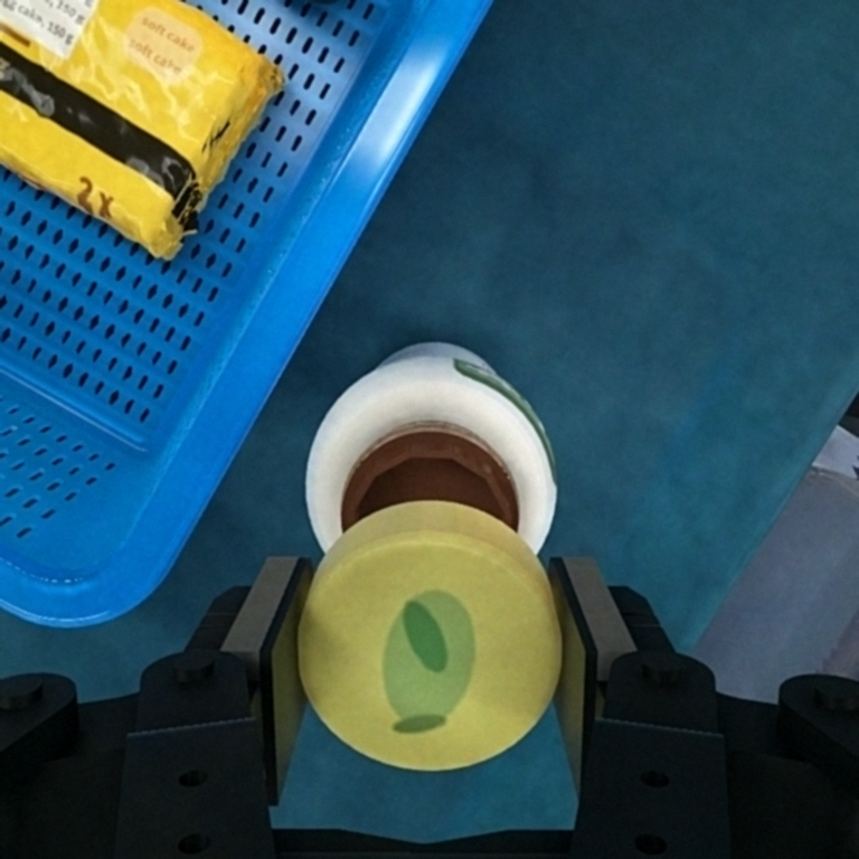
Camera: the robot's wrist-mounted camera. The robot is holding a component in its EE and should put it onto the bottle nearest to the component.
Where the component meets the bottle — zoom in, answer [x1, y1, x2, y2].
[250, 360, 690, 800]
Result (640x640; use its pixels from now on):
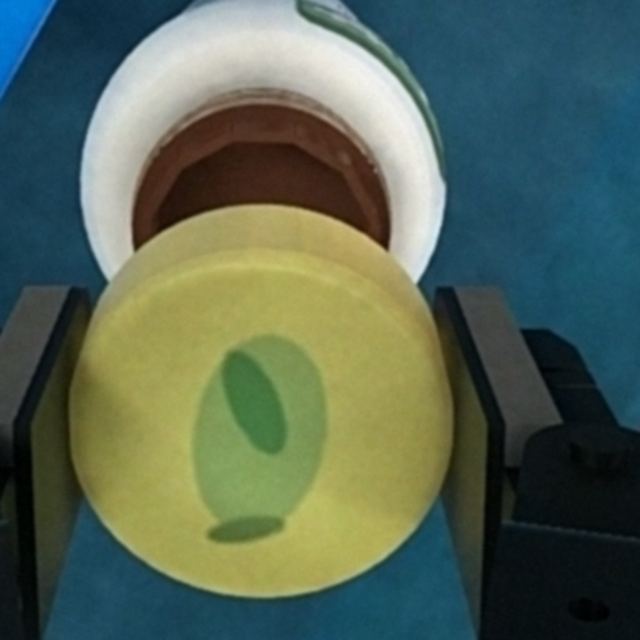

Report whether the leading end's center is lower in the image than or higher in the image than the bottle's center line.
Lower

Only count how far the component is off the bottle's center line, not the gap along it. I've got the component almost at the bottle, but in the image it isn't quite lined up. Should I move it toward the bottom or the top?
top

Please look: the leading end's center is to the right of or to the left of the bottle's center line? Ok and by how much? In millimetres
1 mm right

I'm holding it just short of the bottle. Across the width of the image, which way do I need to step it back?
To the left.

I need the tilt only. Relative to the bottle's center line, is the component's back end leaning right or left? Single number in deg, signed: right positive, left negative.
-0.7

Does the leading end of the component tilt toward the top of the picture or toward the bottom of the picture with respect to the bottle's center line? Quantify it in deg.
9.5° up

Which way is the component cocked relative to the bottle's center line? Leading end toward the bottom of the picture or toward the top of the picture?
Up
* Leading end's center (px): (262, 366)
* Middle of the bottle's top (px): (260, 249)
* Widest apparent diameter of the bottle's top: 242 px
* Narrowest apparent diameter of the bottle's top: 235 px
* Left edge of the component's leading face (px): (86, 364)
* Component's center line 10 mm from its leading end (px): (260, 410)
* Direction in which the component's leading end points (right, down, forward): [0.02, -0.28, 0.96]
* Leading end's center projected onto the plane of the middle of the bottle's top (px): (264, 281)
